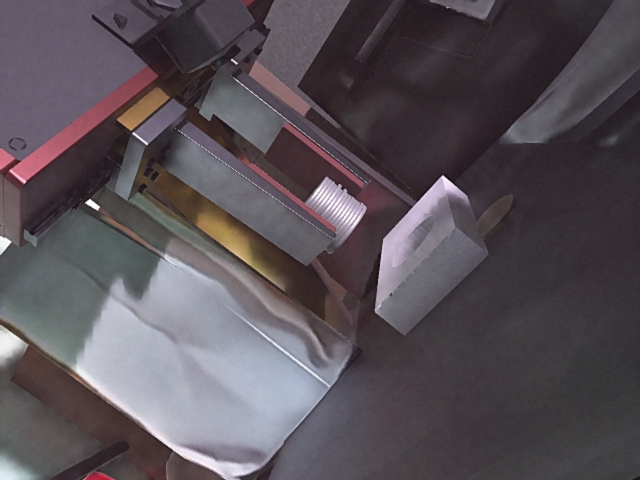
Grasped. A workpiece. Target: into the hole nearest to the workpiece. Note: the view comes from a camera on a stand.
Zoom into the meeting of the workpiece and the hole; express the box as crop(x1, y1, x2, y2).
crop(260, 150, 490, 380)
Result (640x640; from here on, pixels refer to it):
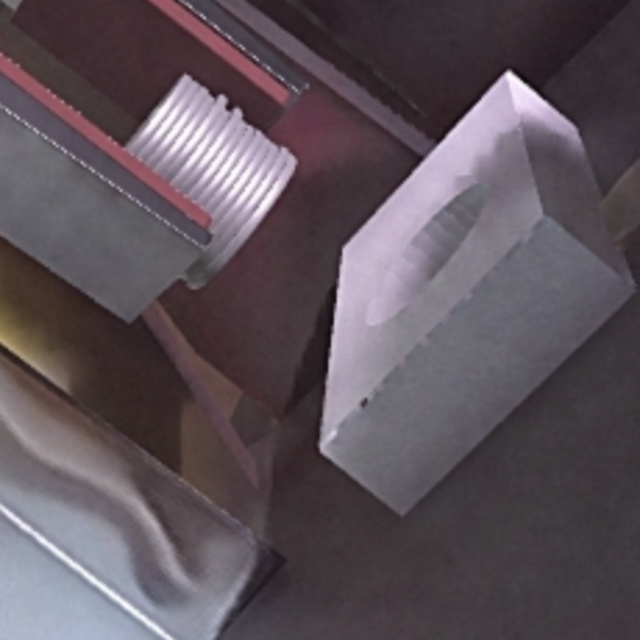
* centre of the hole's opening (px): [426, 253]
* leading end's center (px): [245, 224]
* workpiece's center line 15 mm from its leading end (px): [166, 162]
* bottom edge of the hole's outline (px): [367, 323]
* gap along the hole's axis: 25 mm
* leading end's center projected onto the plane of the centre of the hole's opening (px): [370, 325]
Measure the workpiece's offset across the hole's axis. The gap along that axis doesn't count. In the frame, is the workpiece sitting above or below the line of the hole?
Below
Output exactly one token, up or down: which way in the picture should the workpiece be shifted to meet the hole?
up
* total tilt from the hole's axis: 1.2 deg
